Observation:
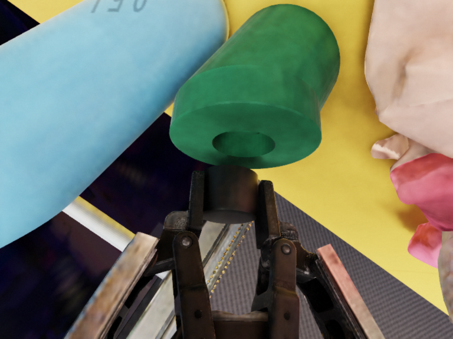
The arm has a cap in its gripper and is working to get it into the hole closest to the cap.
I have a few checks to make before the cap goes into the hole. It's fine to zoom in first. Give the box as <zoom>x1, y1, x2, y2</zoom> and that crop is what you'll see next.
<zoom>170, 70, 300, 200</zoom>
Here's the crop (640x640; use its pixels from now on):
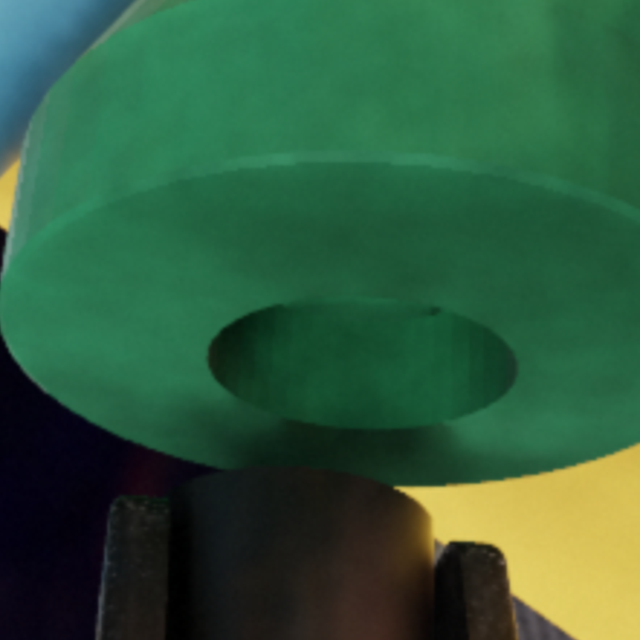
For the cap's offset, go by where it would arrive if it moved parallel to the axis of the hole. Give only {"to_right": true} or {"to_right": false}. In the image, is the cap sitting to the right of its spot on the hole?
{"to_right": false}
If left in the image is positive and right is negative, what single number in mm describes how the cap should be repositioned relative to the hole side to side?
-8 mm
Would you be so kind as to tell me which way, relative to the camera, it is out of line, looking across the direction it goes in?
Away from the camera
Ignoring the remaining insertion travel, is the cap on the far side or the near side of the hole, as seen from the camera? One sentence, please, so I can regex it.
It is on the far side.
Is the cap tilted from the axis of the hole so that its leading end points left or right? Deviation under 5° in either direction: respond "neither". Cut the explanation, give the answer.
neither
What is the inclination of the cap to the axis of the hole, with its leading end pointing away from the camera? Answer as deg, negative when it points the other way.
5.4
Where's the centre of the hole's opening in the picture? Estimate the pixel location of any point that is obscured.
(360, 371)
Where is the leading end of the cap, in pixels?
(292, 526)
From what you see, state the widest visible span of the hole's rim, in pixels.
311 px
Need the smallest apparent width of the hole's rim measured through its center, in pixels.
131 px
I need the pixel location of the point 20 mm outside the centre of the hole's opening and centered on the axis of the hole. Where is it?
(353, 523)
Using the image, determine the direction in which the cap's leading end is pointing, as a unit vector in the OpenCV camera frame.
[0.05, -0.91, 0.41]
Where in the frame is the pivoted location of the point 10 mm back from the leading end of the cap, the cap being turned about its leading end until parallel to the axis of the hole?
(287, 598)
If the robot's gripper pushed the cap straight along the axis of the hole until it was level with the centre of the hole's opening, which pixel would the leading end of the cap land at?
(299, 418)
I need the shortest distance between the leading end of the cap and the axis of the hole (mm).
18 mm
